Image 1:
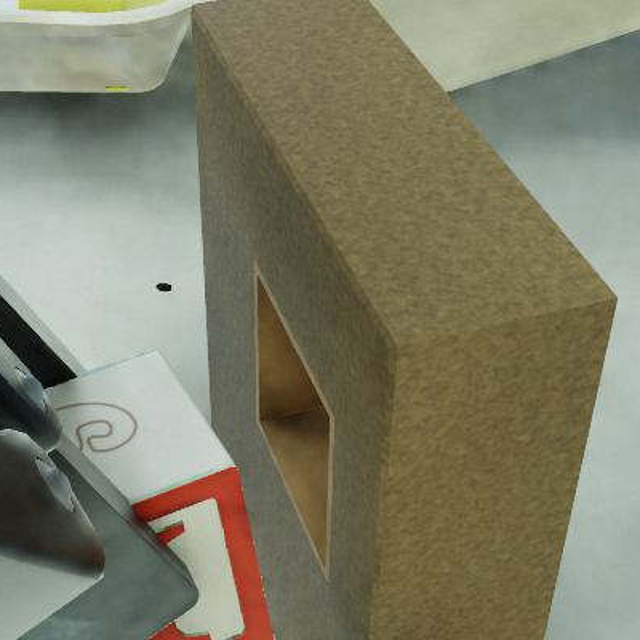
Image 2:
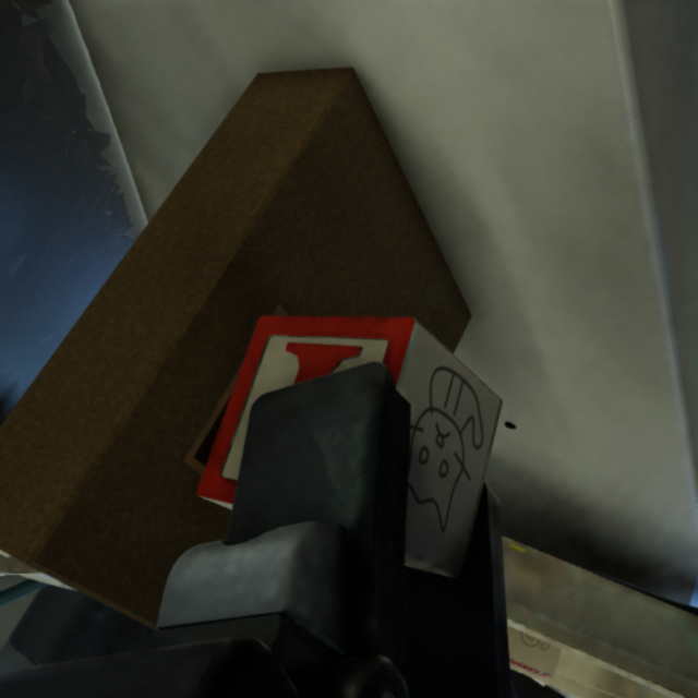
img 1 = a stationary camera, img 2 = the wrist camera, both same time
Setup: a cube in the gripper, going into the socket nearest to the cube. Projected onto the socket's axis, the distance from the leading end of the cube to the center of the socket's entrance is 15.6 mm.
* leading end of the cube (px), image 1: (215, 488)
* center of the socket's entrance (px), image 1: (290, 419)
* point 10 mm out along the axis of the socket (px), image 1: (225, 434)
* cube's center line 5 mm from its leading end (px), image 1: (180, 502)
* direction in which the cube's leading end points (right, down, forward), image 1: [0.93, -0.32, 0.19]
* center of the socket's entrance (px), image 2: (278, 425)
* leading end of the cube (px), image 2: (286, 434)
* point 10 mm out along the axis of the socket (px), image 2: (318, 437)
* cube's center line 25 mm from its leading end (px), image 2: (413, 452)
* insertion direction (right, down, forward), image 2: [-0.80, -0.16, 0.57]
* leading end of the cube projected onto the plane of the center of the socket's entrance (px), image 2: (220, 415)
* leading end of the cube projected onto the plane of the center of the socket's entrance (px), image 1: (327, 462)
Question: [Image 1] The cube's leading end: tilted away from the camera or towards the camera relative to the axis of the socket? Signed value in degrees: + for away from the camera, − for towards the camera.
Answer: 1
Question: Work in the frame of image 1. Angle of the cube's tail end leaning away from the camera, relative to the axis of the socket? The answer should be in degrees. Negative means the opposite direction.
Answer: -1
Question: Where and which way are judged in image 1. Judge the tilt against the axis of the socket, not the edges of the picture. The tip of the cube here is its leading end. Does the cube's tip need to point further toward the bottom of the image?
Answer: Yes
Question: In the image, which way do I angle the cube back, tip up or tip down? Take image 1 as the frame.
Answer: Tip down
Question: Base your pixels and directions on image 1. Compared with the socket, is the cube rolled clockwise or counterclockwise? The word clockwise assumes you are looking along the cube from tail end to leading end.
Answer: counterclockwise
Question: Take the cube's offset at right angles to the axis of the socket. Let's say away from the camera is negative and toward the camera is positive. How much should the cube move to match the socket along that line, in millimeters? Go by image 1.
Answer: -15.2 mm
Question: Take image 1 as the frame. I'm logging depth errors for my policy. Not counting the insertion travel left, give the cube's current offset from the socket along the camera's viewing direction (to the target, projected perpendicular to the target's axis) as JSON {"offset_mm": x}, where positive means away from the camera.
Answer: {"offset_mm": -15.2}
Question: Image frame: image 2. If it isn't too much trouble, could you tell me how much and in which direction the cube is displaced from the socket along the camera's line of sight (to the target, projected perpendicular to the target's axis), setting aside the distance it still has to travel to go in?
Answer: 16.7 mm toward the camera
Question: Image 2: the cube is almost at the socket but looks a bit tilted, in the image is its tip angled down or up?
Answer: its tip is angled down.
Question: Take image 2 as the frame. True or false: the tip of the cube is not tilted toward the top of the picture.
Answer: True
